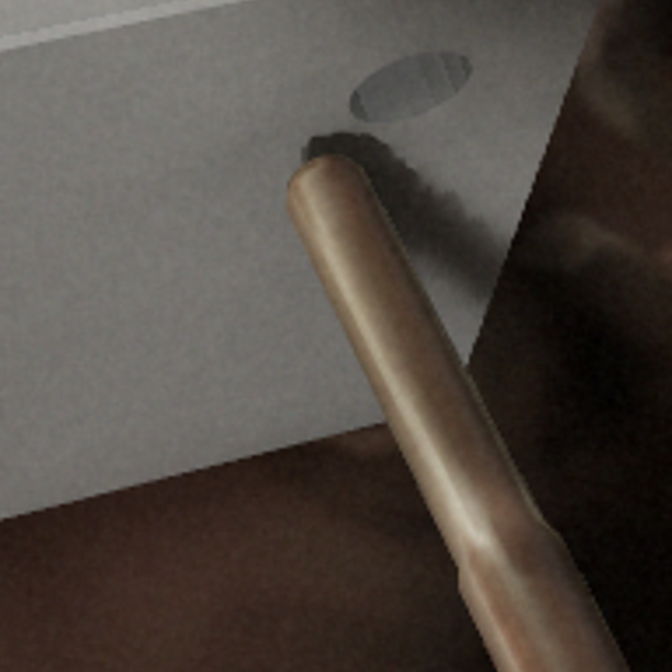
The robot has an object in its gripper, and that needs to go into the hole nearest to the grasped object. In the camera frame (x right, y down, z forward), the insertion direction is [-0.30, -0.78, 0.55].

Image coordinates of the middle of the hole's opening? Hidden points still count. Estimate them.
(410, 87)
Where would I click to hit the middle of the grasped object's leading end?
(319, 178)
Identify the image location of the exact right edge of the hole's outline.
(472, 64)
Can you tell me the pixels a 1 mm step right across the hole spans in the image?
17.8
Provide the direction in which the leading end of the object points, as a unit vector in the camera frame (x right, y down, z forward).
[-0.38, -0.65, 0.66]
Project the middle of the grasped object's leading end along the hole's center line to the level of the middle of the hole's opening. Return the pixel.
(295, 111)
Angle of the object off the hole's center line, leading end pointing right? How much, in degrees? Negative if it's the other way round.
-6
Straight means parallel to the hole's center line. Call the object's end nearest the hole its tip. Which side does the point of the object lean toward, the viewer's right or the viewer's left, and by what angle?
The viewer's left, 6°
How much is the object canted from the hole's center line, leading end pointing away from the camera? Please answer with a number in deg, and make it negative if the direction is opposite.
8
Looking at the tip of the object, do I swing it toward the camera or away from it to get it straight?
Toward
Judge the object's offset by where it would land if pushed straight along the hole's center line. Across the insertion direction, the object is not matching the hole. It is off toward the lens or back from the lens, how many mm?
Toward the lens, 2.1 mm.
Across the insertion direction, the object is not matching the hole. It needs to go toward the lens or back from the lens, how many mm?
Back from the lens, 2.1 mm.
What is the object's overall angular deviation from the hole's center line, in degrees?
10°
